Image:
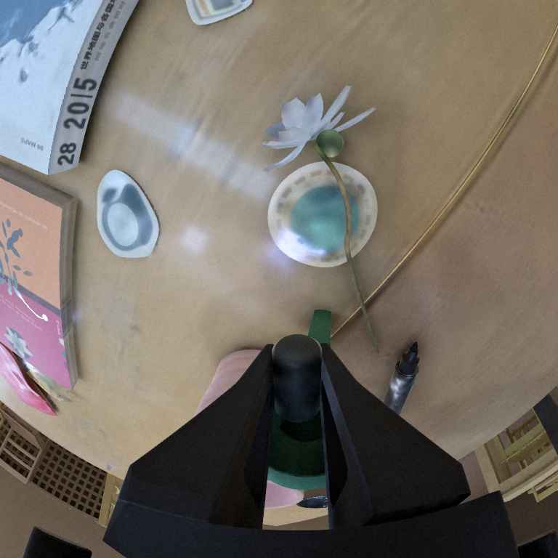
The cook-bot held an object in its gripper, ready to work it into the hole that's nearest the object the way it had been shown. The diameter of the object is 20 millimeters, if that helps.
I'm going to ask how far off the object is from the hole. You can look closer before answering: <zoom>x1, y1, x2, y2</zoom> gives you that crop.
<zoom>230, 310, 380, 460</zoom>
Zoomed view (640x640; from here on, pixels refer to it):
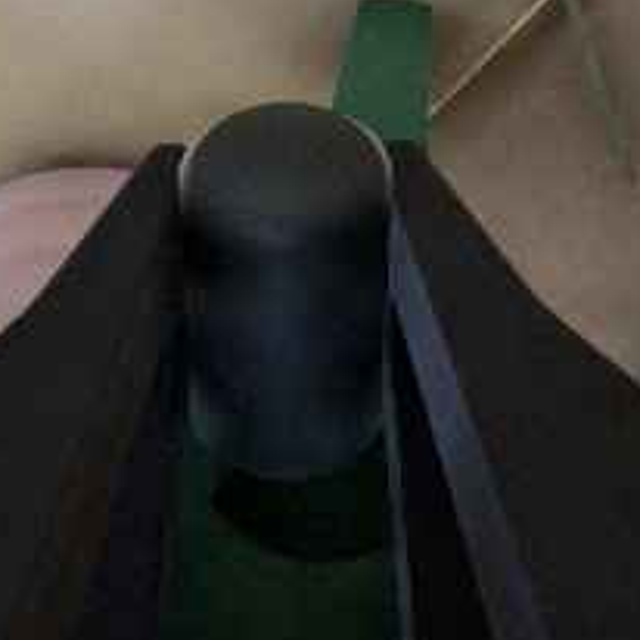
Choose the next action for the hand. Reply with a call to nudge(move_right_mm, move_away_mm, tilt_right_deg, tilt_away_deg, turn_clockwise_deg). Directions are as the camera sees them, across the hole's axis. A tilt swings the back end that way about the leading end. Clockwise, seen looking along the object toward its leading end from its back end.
nudge(4.0, -3.9, 1, -1, 0)
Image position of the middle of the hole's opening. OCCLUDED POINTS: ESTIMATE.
(324,457)
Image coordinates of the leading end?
(287,403)
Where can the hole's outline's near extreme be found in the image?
(320,561)
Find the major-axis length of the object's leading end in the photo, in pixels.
194
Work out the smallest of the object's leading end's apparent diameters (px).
152
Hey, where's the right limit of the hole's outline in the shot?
(445,458)
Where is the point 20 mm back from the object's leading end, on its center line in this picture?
(286,278)
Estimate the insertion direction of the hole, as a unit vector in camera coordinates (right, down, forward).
[0.03, 0.87, 0.48]
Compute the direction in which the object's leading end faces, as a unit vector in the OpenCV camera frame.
[0.05, 0.88, 0.46]
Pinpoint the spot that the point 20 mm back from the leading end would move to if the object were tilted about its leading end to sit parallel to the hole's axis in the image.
(290,281)
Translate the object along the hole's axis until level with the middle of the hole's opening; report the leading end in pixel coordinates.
(287,426)
